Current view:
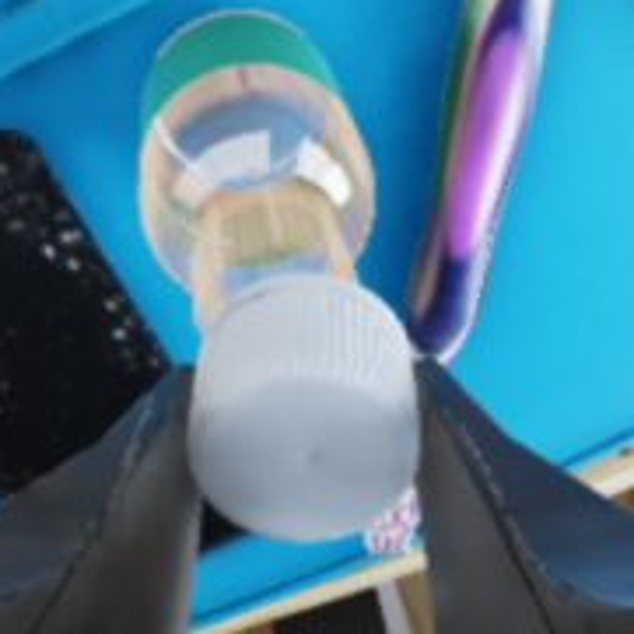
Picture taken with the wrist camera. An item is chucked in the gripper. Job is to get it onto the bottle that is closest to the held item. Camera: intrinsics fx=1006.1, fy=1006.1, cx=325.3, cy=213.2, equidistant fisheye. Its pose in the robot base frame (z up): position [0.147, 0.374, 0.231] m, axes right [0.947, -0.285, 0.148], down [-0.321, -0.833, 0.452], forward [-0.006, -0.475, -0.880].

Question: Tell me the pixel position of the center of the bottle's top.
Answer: [281, 317]
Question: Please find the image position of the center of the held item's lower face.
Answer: [304, 364]
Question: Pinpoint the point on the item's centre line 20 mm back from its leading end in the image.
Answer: [303, 447]
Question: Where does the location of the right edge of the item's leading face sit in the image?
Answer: [409, 349]
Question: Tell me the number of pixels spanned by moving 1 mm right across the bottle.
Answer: 6.6
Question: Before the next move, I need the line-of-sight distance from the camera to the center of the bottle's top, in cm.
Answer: 15.4 cm
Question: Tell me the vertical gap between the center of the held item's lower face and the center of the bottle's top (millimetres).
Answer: 5.4 mm
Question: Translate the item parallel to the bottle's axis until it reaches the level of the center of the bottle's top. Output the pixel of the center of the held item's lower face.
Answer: [300, 343]
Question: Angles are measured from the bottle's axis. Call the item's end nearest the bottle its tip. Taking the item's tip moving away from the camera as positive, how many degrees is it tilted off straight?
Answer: 2.7°
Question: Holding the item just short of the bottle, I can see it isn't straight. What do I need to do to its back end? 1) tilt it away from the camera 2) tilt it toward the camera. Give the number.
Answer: 1
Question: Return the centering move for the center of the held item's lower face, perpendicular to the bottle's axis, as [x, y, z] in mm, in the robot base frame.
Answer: [-1.2, 5.7, 0.0]
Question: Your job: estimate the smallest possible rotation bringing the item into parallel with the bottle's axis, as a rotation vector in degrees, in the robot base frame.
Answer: [4, 7, 0]
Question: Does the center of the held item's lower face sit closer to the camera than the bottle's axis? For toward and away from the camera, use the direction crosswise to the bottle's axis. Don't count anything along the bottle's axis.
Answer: No
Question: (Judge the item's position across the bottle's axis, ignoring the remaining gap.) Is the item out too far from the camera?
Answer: Yes
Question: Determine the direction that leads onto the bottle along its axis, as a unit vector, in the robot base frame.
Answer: [0.00, 0.00, -1.00]
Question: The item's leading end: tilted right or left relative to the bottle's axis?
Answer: Right
